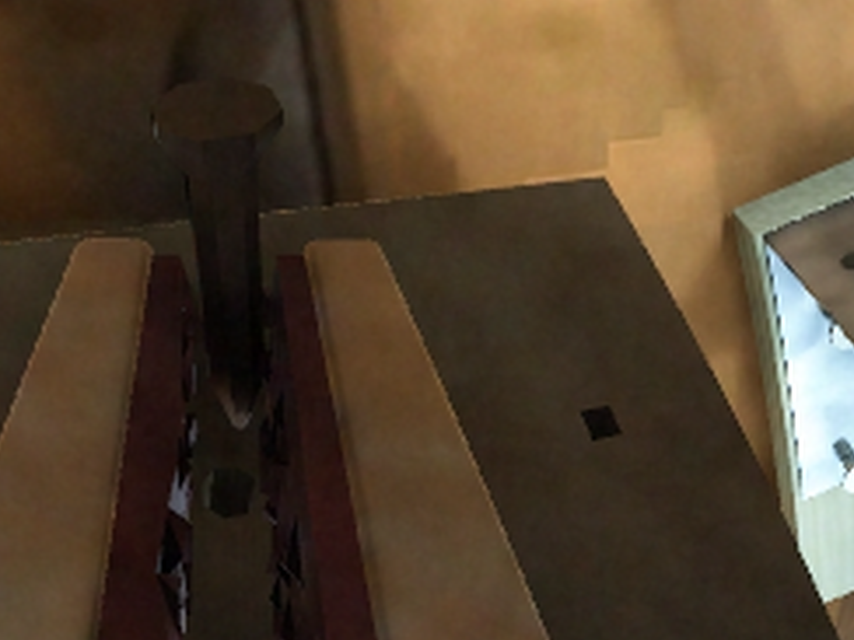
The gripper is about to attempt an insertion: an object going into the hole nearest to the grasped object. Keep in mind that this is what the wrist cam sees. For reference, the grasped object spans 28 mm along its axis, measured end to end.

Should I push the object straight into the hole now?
No. Swing the object's rear end 9 deg to the right and 13 deg toward the viewer, pivoting on its leading end. Then push it straight in.

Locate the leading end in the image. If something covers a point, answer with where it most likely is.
(240, 424)

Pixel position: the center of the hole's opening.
(229, 492)

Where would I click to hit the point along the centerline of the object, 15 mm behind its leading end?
(228, 271)

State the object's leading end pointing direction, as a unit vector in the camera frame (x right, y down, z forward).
[0.07, 0.81, 0.58]

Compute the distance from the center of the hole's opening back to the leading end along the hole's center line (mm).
11.8 mm

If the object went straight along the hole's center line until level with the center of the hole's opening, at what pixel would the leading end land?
(230, 492)
